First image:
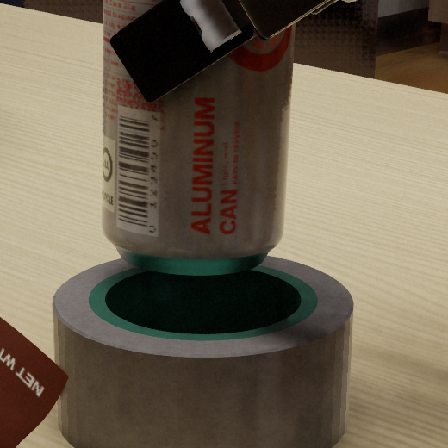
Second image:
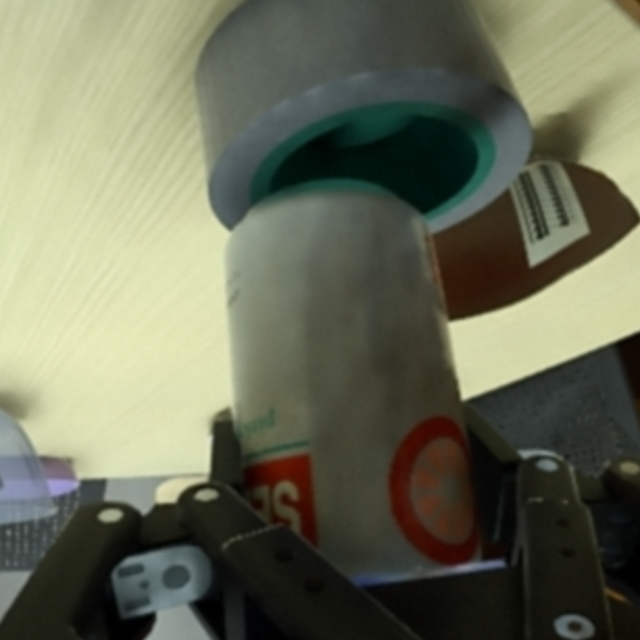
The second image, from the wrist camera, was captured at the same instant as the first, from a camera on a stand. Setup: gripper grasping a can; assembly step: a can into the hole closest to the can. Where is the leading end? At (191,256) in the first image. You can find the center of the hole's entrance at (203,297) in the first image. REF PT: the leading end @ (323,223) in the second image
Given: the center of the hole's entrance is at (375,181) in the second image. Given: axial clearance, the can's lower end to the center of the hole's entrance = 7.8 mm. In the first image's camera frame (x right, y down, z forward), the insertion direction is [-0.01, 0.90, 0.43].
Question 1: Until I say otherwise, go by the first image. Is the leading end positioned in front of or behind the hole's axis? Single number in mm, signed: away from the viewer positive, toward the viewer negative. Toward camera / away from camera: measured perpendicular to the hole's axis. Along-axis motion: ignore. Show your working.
The first image: leading end at (191,256), hole at (203,297)
The second image: leading end at (323,223), hole at (375,181)
Let g be the gap along the axis, d the offset away from the first image's camera, and s the offset to the right in the first image
s ≈ -3.6 mm
In the first image it looks 13.2 mm out along the axis: 0.94 g + 0.35 d = 13.2
In the second image it looks -17.1 mm across the axis (right is positive): -1.0 d + 0.07 s = -17.1
Solving: g = 7.8 mm, d = 16.8 mm
=> 16.8

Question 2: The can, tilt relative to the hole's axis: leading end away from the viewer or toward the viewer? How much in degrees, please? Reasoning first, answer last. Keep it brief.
If it were straight, the can would be seen about 71° from end-on
It's seen about 75° from end-on
Its tail end leans 75 - 71 = 4° away from the viewer, so its leading end points toward the viewer
=> Toward, 4°

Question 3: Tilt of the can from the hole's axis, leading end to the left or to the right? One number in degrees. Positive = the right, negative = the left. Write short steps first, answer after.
Leading end at (191,256)
50 mm back along its center line: (197,97)
If it were straight, that would be at (191,99)
The difference has a component of 5.4 px to the right
At about 3.28 px/mm, that's 5.4 / 3.28 = 1.6 mm
Its tail end leans asin(1.6 / 50) = 2° that way, so its leading end points to the left
=> -2

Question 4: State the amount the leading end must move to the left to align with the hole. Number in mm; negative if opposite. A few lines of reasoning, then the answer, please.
Leading end at (191,256), hole at (203,297)
Gap along the axis ≈ 7.8 mm
Pushed straight in, it lands at (191,279)
Its miss has a component of 11.5 px to the left
Scale that way ≈ 3.17 px/mm
Offset = 11.5 / 3.17 = 3.6 mm
=> -3.6
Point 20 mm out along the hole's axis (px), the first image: (203,236)
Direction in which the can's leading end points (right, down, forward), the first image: [-0.04, 0.93, 0.38]
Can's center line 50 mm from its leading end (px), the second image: (345,395)
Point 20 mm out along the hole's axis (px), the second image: (391,243)
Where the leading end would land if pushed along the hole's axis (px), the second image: (318,200)

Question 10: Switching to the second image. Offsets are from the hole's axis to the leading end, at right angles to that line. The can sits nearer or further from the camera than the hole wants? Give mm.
Further, 3.3 mm.

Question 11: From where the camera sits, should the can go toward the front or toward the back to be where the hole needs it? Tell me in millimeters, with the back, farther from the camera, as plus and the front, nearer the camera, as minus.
-3.3 mm
